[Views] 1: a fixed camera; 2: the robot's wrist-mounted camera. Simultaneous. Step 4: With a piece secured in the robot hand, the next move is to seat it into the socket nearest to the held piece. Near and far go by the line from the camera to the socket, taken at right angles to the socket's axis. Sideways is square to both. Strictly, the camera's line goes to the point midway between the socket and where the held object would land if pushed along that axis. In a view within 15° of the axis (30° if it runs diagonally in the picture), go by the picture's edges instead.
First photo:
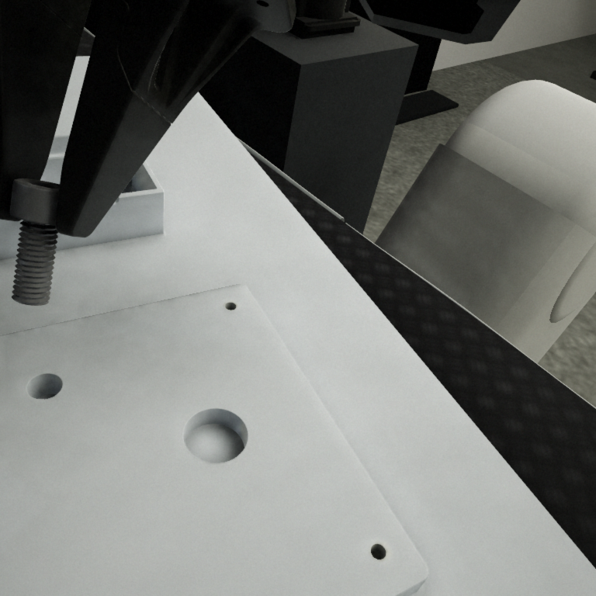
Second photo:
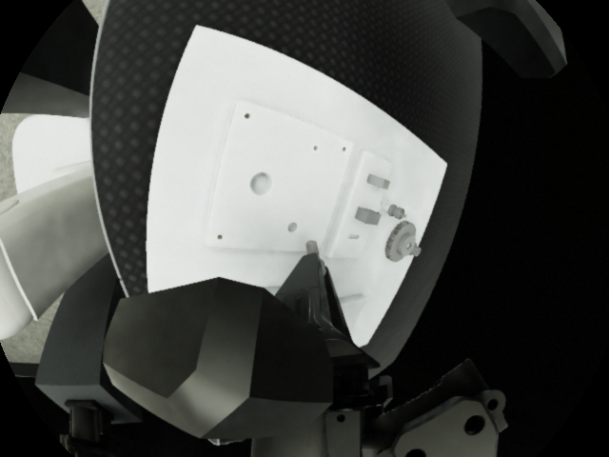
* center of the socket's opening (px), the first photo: (44, 385)
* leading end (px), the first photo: (30, 300)
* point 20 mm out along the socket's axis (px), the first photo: (34, 335)
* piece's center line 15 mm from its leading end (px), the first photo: (38, 239)
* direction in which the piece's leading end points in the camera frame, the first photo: [-0.23, 0.94, 0.24]
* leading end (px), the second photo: (311, 243)
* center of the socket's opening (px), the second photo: (292, 227)
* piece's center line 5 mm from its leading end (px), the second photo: (312, 248)
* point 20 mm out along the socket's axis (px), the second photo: (304, 237)
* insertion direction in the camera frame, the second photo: [-0.50, -0.38, 0.77]
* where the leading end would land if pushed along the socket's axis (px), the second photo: (291, 227)
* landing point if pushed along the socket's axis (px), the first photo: (47, 383)

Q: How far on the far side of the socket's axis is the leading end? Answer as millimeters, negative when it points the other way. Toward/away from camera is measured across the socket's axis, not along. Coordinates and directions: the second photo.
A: 0

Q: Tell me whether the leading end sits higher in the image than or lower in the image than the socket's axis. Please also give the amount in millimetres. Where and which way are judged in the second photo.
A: 1 mm lower

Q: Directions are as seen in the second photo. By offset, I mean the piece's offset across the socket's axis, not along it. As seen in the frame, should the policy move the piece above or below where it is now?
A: Above

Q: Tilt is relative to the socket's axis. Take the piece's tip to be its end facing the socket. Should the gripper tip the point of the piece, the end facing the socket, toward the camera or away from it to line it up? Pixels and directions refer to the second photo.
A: Toward the camera

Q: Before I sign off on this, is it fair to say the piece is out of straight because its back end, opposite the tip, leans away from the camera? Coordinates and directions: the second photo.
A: No

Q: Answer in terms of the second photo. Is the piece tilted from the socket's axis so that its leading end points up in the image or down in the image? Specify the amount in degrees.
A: 27.3° up

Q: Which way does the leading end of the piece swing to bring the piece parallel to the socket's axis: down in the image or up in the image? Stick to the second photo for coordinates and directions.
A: down
